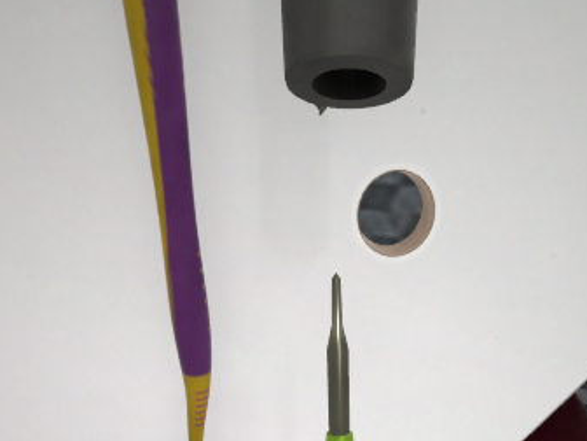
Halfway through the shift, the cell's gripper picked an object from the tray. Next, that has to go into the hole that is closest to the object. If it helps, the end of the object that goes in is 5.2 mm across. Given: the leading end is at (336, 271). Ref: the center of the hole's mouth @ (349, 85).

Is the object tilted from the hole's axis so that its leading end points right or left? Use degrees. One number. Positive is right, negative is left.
-0.9

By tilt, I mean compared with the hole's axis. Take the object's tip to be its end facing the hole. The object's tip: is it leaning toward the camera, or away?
away

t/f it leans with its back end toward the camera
true

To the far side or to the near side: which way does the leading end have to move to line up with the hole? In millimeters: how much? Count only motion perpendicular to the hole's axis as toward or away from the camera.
far side, 4.6 mm

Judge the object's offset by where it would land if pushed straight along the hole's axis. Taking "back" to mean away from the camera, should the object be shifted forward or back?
back
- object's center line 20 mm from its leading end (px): (338, 397)
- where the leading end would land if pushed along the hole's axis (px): (334, 71)
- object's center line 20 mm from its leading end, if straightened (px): (337, 393)
